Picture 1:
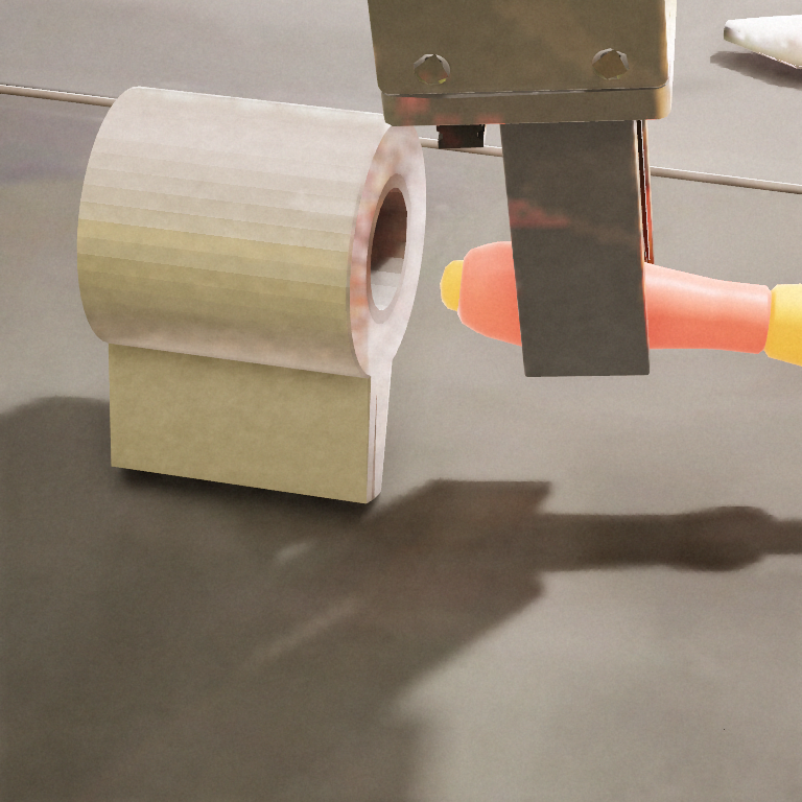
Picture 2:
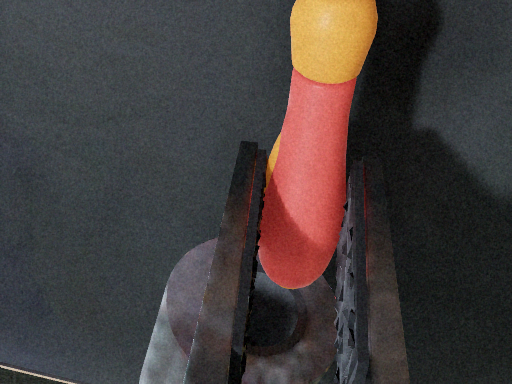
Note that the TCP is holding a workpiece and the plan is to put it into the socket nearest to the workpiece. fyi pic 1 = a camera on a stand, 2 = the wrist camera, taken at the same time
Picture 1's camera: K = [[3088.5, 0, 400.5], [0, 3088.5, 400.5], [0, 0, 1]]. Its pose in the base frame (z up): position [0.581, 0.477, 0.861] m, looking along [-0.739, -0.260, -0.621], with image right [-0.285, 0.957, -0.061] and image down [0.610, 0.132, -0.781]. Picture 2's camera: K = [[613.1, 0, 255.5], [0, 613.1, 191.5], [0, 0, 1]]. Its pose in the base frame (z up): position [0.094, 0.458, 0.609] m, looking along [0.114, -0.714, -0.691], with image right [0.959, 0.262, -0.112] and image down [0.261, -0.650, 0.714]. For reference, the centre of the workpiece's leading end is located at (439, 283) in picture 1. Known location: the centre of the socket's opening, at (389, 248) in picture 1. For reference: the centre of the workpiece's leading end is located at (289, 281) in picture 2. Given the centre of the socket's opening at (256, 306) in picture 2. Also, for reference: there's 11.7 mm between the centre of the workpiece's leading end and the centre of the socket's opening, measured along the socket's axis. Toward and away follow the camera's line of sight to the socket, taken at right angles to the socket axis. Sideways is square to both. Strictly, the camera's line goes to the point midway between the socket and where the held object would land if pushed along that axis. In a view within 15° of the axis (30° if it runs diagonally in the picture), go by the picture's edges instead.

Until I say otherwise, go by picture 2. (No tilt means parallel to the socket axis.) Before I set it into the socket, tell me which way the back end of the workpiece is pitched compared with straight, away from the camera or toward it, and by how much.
Away from the camera by 4°
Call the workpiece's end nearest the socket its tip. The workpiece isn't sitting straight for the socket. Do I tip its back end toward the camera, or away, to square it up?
Toward
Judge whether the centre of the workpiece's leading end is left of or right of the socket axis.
Right
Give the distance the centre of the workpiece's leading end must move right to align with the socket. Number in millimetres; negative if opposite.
-4.6
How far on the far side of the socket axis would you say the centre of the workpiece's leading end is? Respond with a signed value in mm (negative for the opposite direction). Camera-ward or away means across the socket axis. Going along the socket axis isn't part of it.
4.2
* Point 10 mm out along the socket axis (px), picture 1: (439, 254)
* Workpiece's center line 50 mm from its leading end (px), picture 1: (700, 312)
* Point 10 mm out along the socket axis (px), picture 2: (266, 287)
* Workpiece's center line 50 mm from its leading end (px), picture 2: (316, 123)
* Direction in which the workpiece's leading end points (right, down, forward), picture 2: [-0.08, 0.78, 0.62]
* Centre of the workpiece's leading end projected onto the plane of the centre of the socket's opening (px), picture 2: (276, 303)
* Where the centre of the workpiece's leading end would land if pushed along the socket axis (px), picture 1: (381, 276)
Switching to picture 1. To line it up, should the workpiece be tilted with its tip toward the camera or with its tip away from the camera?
Tilt it 14° with its tip away from the camera.
